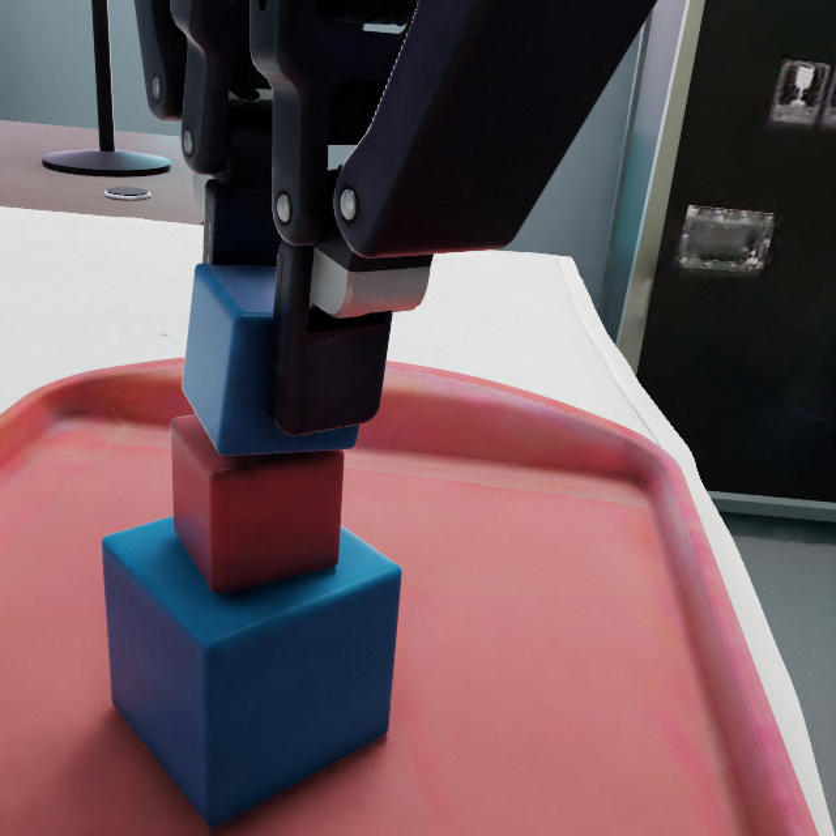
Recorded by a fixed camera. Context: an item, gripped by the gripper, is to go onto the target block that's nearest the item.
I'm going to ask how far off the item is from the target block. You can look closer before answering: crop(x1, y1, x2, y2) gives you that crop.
crop(110, 340, 410, 640)
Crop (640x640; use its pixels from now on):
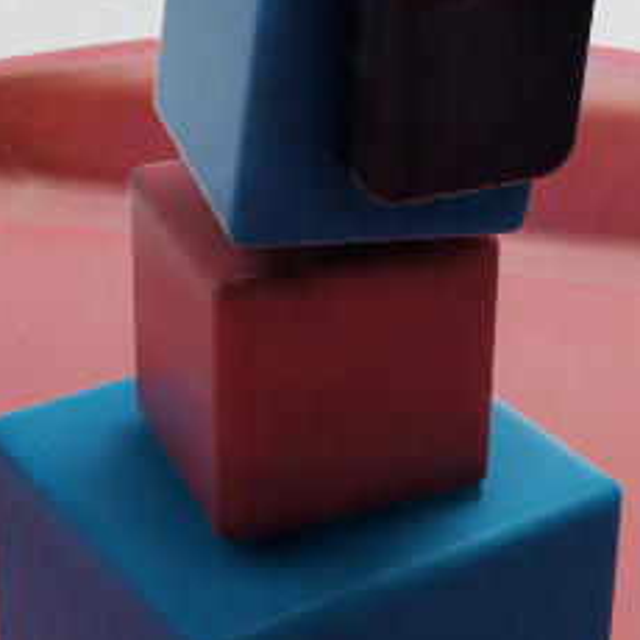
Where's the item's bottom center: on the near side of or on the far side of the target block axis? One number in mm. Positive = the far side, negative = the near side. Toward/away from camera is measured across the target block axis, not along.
-3.7
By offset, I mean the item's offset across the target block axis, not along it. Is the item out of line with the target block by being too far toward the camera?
Yes
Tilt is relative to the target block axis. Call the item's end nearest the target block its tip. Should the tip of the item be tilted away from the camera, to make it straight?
No
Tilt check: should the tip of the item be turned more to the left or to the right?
right
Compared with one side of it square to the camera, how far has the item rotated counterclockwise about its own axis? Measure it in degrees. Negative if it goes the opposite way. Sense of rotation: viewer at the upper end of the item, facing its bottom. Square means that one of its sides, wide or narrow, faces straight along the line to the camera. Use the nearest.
22.8
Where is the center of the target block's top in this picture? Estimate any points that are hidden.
[311, 198]
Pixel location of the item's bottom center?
[333, 172]
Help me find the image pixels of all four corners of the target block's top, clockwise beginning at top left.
[125, 162], [389, 126], [505, 235], [218, 284]
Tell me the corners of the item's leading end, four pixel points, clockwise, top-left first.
[148, 108], [418, 103], [527, 238], [231, 255]
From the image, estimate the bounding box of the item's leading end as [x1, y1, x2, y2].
[148, 103, 527, 255]
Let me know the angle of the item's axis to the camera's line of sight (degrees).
63.1
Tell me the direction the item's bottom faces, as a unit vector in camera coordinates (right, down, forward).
[-0.21, 0.88, 0.42]
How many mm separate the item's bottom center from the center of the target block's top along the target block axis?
4.5 mm
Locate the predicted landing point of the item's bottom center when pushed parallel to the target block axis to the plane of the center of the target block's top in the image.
[333, 213]
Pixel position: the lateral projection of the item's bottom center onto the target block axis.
[312, 157]
